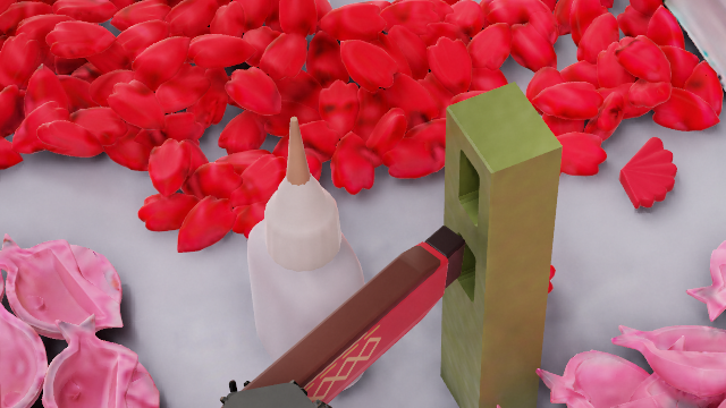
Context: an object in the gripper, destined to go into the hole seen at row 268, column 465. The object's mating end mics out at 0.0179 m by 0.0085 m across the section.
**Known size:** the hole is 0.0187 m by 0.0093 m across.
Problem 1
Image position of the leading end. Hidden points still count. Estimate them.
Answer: x=453, y=249
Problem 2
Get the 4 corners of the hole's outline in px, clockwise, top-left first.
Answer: x=457, y=229, x=476, y=257, x=473, y=305, x=456, y=277
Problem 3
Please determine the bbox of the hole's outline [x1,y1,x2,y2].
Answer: [456, 229, 476, 305]
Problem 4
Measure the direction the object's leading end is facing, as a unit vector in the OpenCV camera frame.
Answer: [0.67, -0.55, 0.50]
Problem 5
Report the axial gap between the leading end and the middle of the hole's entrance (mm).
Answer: 4.9 mm
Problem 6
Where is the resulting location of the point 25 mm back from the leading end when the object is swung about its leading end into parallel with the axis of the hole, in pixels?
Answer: x=354, y=287
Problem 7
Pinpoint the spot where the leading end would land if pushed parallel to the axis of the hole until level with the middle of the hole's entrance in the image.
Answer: x=472, y=241
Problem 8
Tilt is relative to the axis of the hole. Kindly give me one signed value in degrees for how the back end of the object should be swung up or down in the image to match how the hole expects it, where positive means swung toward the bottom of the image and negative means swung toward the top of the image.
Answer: -16.9°
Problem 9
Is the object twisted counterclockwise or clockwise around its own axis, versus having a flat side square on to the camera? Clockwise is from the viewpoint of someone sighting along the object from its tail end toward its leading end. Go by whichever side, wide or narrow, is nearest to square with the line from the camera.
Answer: counterclockwise
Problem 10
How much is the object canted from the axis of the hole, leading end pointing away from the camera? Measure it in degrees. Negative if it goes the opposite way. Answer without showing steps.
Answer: 15.5
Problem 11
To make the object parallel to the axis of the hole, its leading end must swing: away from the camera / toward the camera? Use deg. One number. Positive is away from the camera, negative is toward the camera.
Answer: -15.5
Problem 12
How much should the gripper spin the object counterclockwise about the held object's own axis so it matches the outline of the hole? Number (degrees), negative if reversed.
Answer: 2.2
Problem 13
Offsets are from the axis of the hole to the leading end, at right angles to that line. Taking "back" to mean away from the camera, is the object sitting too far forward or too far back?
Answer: too far forward
